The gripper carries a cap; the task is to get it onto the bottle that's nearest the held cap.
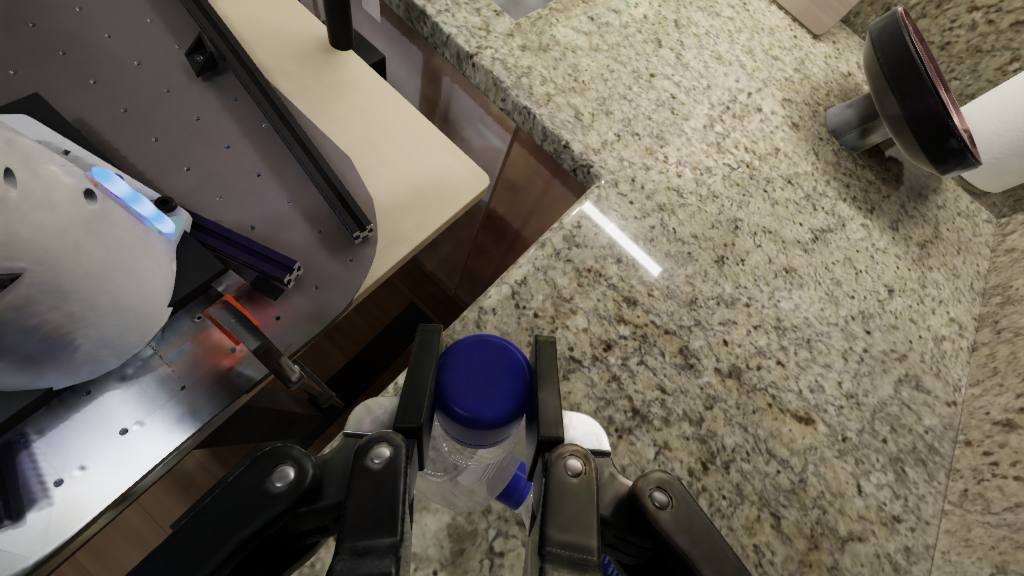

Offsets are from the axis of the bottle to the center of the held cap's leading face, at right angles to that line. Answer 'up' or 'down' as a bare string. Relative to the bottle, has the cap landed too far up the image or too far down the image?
up
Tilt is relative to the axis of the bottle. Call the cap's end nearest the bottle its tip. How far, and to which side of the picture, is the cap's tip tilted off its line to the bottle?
7° to the right
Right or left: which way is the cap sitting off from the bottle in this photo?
left
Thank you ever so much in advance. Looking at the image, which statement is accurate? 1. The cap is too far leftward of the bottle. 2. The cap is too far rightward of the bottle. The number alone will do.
1
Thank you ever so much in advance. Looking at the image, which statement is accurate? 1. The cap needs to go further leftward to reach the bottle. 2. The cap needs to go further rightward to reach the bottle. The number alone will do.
2
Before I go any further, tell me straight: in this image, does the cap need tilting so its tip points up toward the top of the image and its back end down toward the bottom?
Yes
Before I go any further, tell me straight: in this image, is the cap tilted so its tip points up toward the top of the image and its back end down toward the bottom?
No
